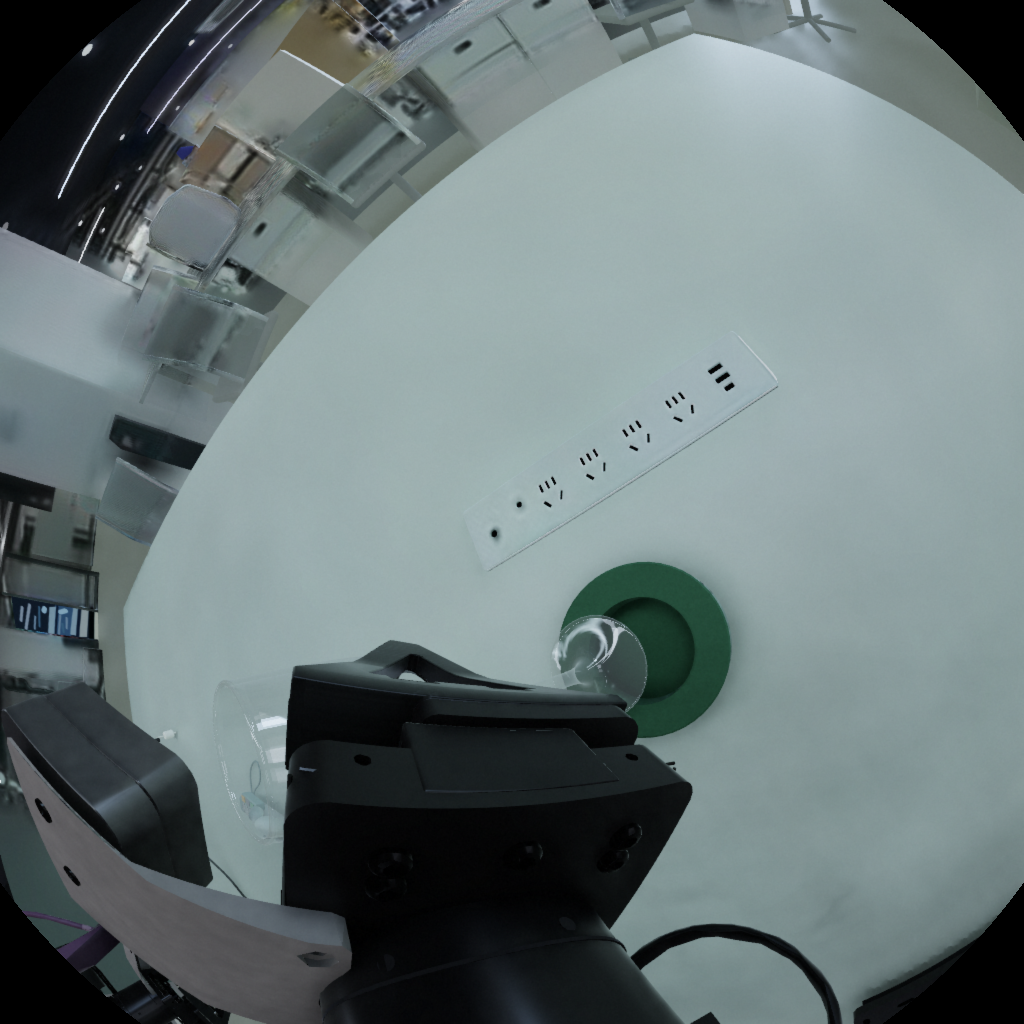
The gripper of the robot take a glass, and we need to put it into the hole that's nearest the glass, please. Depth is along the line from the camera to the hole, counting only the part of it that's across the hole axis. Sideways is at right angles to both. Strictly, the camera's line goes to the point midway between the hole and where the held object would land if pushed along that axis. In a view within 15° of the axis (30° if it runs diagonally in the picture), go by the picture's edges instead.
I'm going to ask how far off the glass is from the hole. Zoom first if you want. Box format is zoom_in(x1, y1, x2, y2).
zoom_in(470, 520, 750, 800)
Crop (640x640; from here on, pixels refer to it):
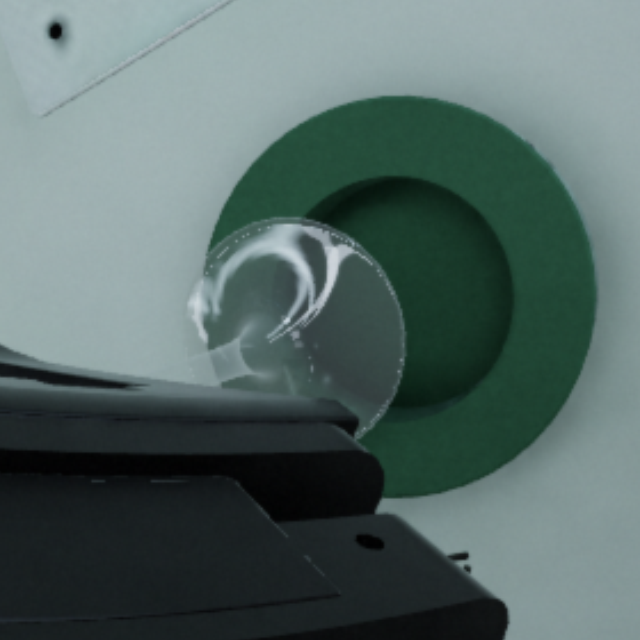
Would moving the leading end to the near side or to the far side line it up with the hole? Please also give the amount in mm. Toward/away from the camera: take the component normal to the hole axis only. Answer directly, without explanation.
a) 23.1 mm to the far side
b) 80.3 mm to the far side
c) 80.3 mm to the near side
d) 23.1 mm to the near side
d
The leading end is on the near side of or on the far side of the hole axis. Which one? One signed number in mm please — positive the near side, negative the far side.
-23.1
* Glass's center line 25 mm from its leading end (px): (247, 355)
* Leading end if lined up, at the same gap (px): (366, 309)
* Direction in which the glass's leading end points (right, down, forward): [0.61, 0.13, 0.78]
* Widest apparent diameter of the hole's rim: 247 px
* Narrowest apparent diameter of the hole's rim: 240 px
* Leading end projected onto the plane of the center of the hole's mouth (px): (319, 327)
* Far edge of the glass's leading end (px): (193, 372)
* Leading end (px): (290, 338)
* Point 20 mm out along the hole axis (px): (372, 307)
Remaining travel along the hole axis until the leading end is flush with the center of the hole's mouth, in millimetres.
Can't tell exactly when looking along the axis: probably 12 to 43 mm. A look from the side would help.
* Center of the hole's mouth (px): (389, 300)
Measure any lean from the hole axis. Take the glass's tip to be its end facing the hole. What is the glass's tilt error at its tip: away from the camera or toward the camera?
The tip is off by 8° toward the camera.
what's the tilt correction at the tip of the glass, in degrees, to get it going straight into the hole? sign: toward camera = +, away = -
-8°
